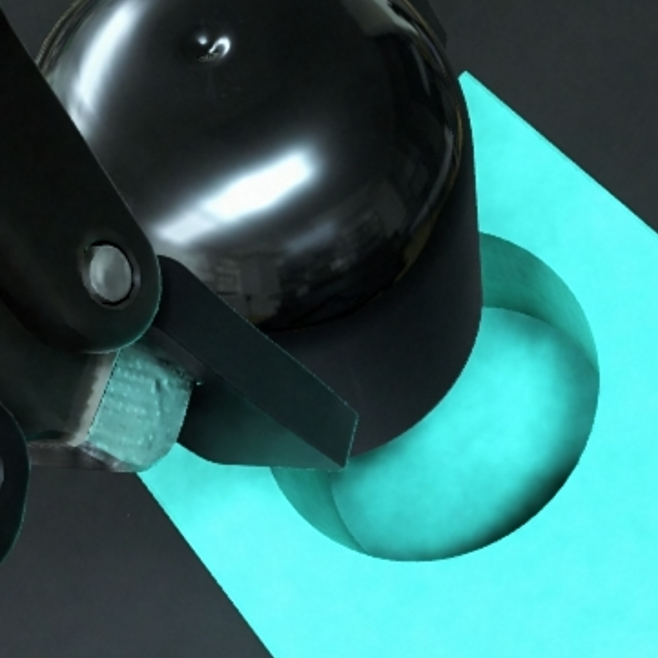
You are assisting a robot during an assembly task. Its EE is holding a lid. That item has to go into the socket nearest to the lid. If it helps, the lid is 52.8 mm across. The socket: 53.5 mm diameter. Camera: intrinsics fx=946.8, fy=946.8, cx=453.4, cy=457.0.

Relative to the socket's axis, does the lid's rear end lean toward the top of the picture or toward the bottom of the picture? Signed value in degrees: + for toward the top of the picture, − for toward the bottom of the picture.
3

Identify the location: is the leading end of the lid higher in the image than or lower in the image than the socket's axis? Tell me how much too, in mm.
Higher, 12 mm

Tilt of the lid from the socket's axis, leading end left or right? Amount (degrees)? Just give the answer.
Left, 11°

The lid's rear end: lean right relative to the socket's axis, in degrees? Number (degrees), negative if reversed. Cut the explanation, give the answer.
11
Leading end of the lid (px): [307, 300]
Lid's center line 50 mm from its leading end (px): [212, 63]
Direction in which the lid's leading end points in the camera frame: [0.05, 0.32, 0.95]
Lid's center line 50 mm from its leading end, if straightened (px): [123, 94]
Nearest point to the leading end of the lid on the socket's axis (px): [407, 368]
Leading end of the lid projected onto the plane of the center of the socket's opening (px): [326, 321]
